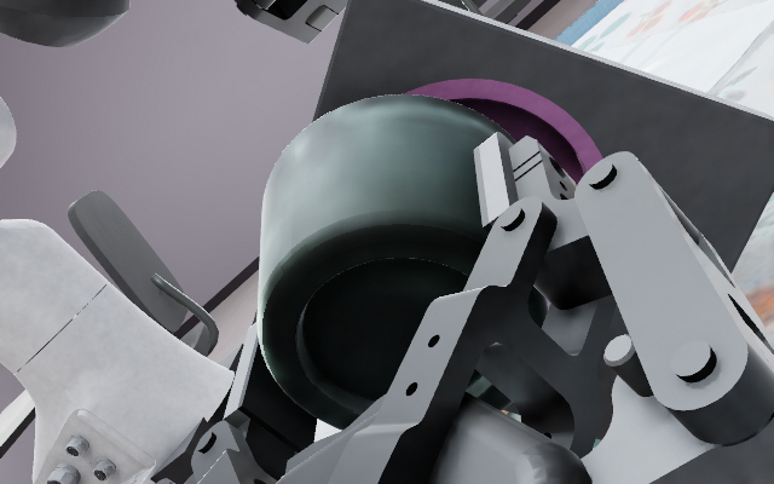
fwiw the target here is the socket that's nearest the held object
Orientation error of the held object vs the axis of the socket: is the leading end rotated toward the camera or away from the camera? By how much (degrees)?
14° toward
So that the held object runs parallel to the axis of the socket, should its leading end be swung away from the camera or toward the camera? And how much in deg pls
14° away
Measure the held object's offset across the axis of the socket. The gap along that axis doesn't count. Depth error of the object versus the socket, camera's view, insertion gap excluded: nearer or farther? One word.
nearer
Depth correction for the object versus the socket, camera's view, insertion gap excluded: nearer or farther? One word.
farther
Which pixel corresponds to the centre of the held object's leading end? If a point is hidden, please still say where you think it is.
(403, 226)
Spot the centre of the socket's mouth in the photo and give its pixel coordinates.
(466, 227)
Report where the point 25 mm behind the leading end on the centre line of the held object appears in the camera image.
(403, 279)
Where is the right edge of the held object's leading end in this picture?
(546, 218)
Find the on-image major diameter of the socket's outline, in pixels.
260
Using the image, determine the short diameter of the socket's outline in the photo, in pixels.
244
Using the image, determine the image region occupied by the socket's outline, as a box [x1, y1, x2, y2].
[338, 98, 597, 343]
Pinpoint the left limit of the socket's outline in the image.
(338, 234)
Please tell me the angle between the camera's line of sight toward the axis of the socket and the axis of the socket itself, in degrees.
19
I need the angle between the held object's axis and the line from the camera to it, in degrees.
32
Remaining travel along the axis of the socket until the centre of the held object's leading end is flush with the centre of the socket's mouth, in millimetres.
26 mm
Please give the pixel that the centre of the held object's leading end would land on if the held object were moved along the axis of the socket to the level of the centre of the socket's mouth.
(405, 198)
